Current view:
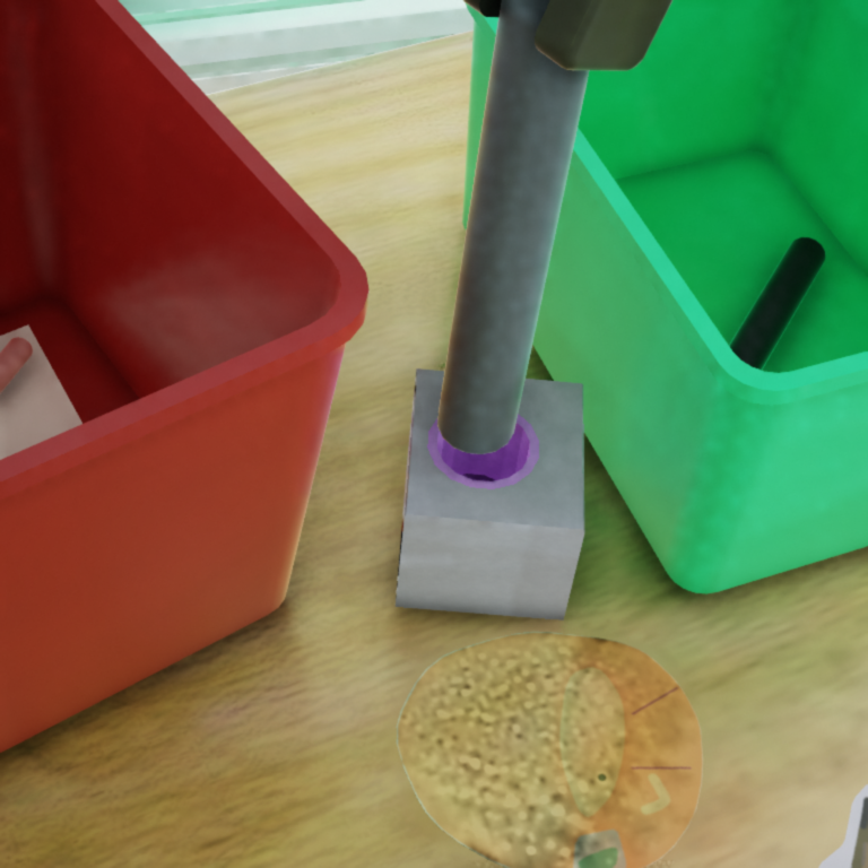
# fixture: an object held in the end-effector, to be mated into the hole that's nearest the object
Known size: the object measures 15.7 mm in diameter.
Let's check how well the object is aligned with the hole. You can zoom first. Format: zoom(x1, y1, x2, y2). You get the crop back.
zoom(300, 250, 620, 570)
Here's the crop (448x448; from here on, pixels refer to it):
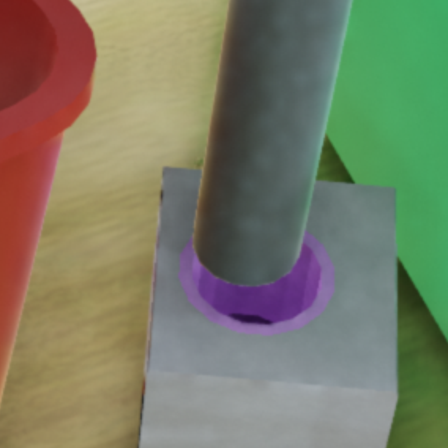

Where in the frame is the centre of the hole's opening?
(257, 272)

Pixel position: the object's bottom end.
(244, 250)

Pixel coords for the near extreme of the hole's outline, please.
(249, 323)

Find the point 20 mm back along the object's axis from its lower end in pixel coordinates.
(261, 157)

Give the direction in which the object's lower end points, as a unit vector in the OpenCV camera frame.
[-0.10, 0.65, 0.75]

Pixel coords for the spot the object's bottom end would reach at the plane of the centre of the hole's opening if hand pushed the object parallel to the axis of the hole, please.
(239, 286)

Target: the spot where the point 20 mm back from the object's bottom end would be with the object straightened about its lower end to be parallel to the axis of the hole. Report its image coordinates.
(258, 158)

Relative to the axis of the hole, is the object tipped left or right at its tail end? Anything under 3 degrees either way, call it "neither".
neither

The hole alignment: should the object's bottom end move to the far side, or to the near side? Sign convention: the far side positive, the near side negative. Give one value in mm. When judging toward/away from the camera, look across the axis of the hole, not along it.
3.1

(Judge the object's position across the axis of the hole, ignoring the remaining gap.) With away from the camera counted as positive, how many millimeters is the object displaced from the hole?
-3.1 mm

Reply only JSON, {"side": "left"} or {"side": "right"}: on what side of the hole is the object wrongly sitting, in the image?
{"side": "left"}

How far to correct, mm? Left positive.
-2.3 mm
